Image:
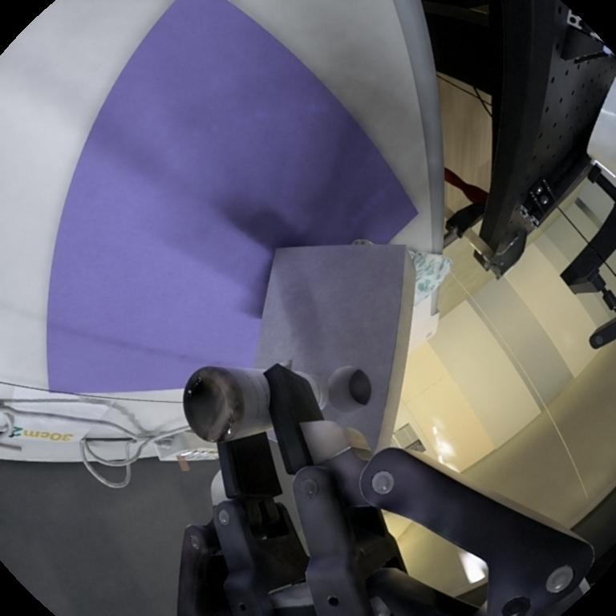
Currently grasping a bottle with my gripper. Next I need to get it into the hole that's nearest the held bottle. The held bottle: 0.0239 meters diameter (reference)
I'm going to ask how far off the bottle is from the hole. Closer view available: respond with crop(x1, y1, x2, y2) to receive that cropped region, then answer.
crop(140, 260, 400, 520)
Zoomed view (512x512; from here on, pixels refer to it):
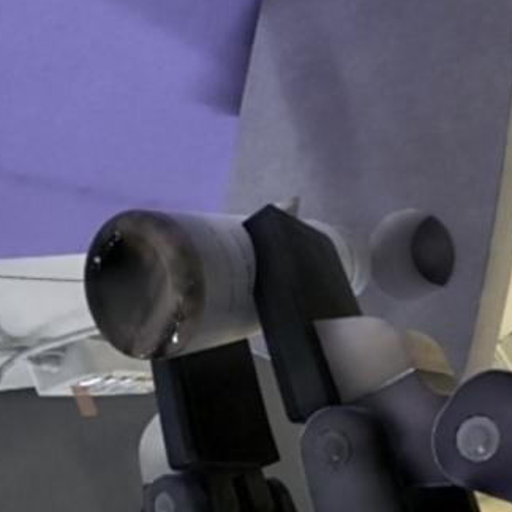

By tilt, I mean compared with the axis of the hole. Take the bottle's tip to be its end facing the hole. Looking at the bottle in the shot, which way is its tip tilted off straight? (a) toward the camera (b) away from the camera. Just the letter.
b

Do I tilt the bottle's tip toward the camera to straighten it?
Yes.

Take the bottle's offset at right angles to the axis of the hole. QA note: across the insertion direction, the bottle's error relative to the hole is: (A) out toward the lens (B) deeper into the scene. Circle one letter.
B
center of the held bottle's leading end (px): (336, 263)
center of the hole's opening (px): (409, 255)
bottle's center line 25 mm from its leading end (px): (293, 269)
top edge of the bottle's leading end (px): (331, 226)
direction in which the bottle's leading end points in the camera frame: [0.41, 0.23, 0.88]
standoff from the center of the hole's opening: 15.3 mm
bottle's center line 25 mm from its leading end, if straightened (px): (285, 270)
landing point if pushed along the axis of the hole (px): (361, 260)
